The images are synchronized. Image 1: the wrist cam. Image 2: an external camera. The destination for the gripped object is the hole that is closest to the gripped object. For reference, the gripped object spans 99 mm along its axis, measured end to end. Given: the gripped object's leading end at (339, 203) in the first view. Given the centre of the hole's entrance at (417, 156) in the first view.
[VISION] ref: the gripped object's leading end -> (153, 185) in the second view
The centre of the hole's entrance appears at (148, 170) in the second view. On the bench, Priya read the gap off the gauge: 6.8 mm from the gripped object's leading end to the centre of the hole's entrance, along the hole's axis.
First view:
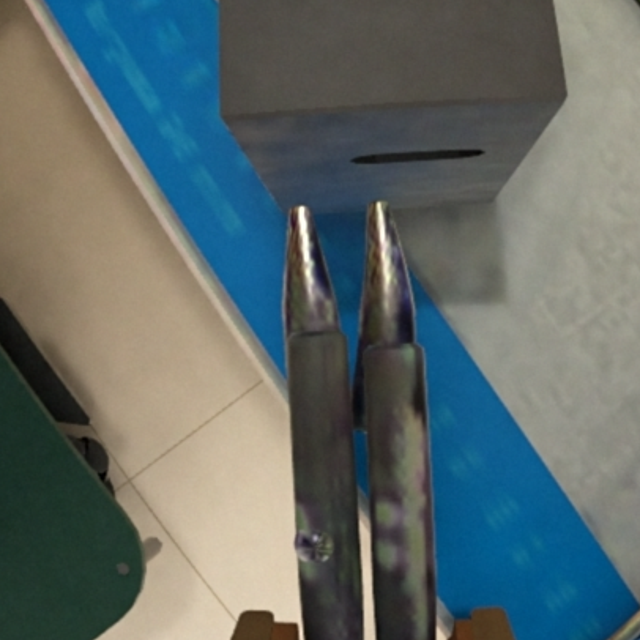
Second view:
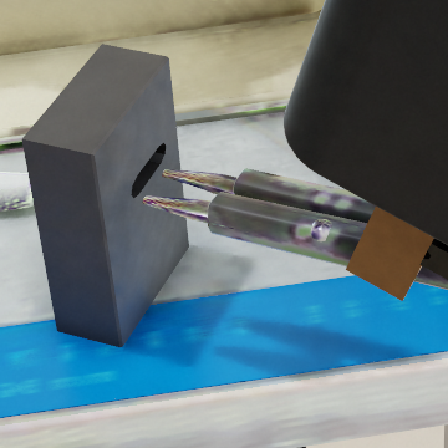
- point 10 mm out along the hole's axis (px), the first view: (423, 229)
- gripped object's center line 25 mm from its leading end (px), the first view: (350, 403)
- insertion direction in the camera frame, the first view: [-0.06, -0.99, 0.10]
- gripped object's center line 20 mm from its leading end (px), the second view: (236, 204)
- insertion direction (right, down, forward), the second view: [-0.92, -0.21, 0.32]
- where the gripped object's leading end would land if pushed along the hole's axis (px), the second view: (125, 179)
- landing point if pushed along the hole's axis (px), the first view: (336, 150)

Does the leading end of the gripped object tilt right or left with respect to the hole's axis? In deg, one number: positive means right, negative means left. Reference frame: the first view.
0

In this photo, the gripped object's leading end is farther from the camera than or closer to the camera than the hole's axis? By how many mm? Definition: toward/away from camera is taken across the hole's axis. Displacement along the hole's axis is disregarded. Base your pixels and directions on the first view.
5.6 mm closer

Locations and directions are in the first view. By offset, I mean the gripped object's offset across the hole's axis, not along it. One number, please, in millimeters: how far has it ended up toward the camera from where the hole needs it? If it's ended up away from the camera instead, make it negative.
+5.6 mm

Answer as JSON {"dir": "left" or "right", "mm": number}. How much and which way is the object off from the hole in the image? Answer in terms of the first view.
{"dir": "left", "mm": 10.6}

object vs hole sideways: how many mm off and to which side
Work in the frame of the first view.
10.6 mm, left

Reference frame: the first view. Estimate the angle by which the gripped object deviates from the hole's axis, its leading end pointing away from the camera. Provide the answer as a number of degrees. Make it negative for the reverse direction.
0
